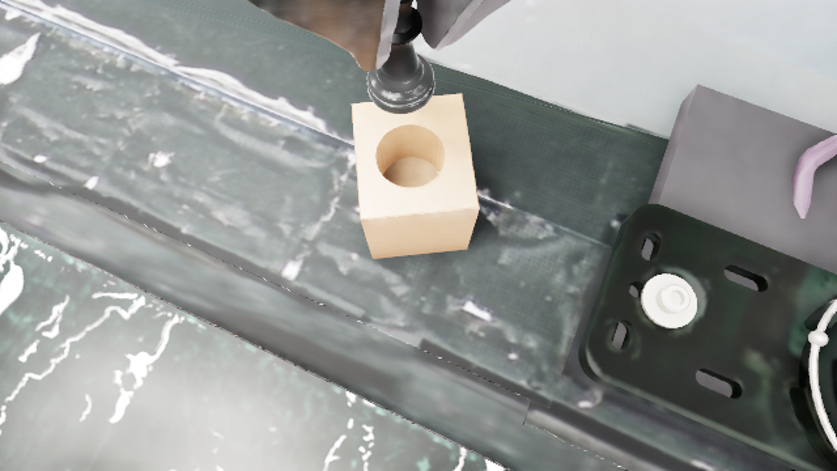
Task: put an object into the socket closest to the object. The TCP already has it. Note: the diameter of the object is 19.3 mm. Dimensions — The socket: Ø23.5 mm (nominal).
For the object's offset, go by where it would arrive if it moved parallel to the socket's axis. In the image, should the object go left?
No
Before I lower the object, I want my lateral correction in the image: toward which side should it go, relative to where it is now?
The right.
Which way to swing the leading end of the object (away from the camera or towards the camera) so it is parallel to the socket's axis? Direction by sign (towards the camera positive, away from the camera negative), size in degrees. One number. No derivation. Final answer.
-4
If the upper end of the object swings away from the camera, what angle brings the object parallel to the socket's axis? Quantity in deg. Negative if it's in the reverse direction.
-4
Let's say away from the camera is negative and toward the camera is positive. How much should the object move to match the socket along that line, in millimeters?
+8 mm
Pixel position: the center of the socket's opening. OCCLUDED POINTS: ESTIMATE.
[410, 155]
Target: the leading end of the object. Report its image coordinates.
[401, 87]
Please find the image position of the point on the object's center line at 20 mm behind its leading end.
[397, 37]
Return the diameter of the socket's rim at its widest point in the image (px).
70 px
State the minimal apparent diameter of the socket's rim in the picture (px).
63 px
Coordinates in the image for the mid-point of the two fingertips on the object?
[386, 1]
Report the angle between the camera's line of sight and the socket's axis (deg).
27 degrees
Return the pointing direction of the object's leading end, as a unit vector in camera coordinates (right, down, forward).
[0.02, 0.37, 0.93]
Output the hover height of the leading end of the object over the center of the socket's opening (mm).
29 mm
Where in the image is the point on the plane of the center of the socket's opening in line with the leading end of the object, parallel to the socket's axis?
[403, 135]
